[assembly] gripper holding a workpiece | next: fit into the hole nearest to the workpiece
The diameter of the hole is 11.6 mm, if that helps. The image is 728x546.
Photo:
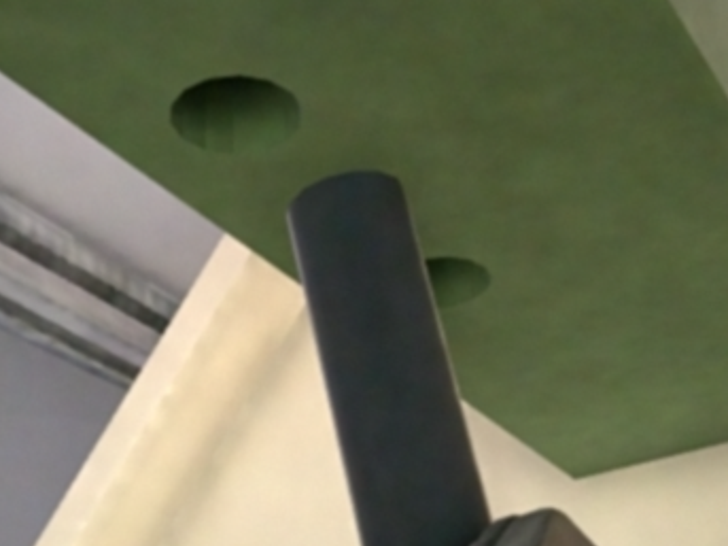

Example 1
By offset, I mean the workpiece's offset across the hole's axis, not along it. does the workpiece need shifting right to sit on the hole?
no
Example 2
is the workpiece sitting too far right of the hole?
yes
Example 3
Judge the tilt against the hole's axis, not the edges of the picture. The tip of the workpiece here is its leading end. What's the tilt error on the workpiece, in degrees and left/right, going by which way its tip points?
9° left
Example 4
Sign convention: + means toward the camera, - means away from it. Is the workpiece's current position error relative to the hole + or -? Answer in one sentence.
The error is +.
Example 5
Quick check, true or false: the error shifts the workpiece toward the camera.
True
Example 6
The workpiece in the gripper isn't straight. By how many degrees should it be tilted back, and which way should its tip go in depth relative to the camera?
2°, tip away from the camera
